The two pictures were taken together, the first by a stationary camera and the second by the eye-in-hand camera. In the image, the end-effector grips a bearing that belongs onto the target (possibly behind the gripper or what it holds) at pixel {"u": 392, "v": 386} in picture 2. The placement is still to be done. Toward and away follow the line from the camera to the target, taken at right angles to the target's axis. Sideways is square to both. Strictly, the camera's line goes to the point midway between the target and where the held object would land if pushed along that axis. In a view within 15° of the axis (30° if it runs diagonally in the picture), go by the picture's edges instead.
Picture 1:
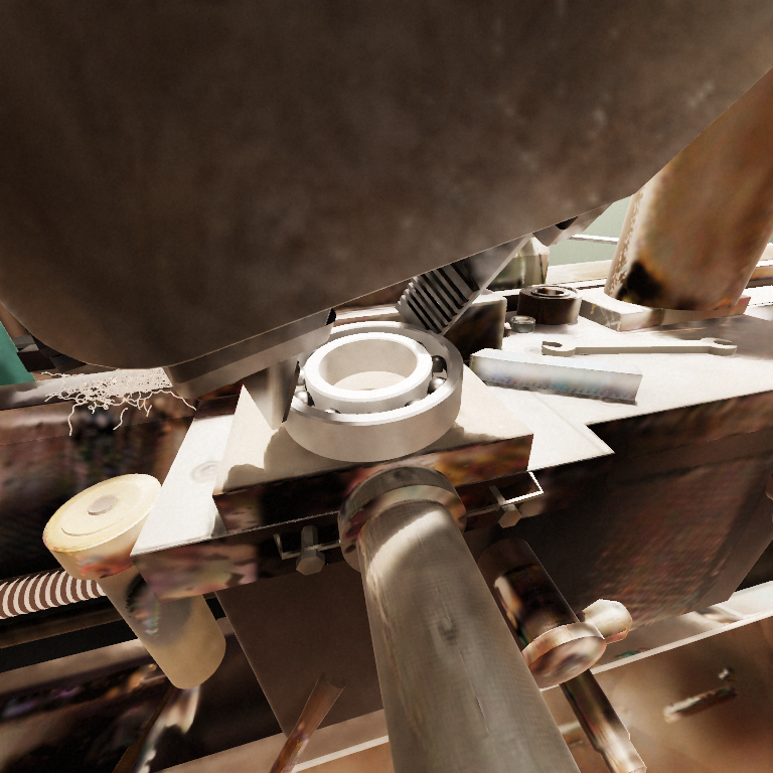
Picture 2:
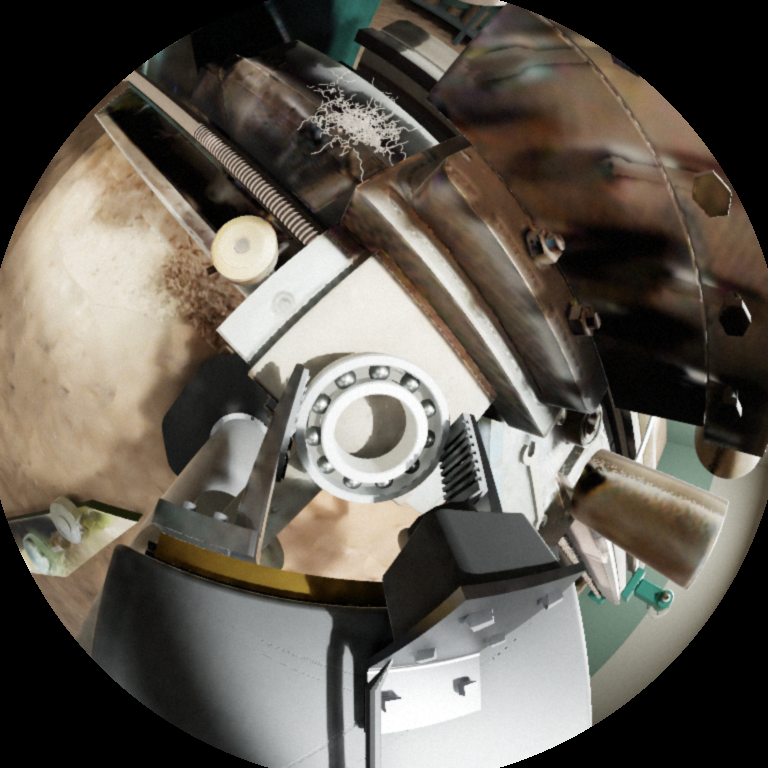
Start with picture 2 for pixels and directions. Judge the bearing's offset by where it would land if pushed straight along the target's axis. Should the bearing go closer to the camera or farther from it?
Farther
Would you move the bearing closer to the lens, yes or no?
No
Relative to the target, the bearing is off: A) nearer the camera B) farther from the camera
A
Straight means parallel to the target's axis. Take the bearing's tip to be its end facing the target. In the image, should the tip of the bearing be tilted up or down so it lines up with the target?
down
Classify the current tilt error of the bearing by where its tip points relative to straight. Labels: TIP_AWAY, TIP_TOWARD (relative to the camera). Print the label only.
TIP_AWAY
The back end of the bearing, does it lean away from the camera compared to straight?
No
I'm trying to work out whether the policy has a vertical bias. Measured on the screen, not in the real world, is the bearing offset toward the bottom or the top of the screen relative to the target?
Bottom
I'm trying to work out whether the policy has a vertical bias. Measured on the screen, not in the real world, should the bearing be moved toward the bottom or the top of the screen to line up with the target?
Top
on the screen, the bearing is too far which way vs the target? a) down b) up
a
